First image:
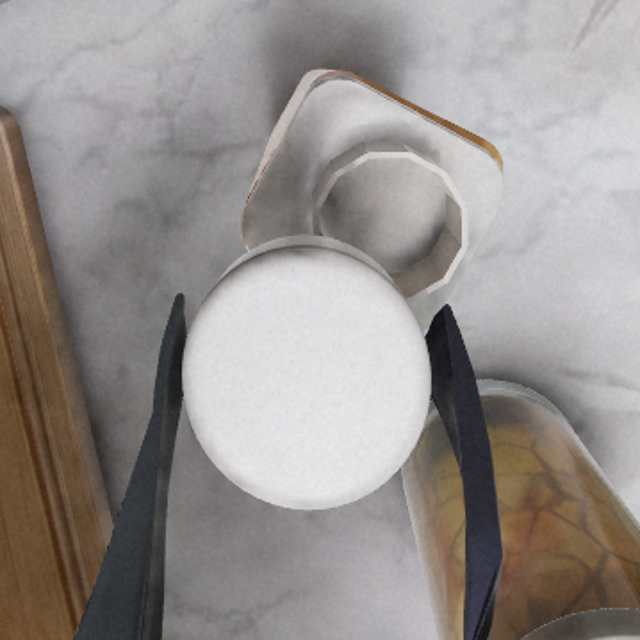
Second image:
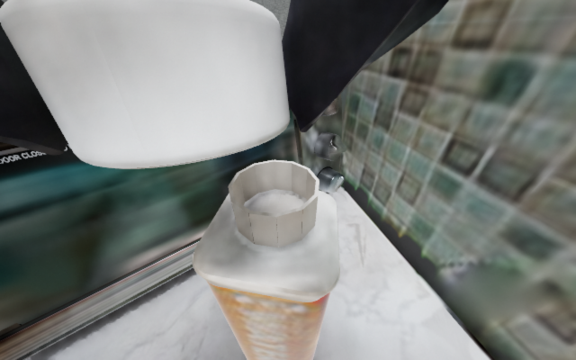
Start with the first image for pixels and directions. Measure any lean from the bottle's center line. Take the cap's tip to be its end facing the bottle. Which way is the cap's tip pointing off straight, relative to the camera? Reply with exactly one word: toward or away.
away
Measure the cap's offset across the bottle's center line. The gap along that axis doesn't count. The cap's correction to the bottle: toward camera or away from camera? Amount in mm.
Toward camera, 9.9 mm.
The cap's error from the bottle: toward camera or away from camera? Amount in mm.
Away from camera, 9.9 mm.
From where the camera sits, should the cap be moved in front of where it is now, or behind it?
in front
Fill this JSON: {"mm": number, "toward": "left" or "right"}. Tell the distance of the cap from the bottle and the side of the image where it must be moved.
{"mm": 23.1, "toward": "right"}
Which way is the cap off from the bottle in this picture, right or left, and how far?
Left, 23.1 mm
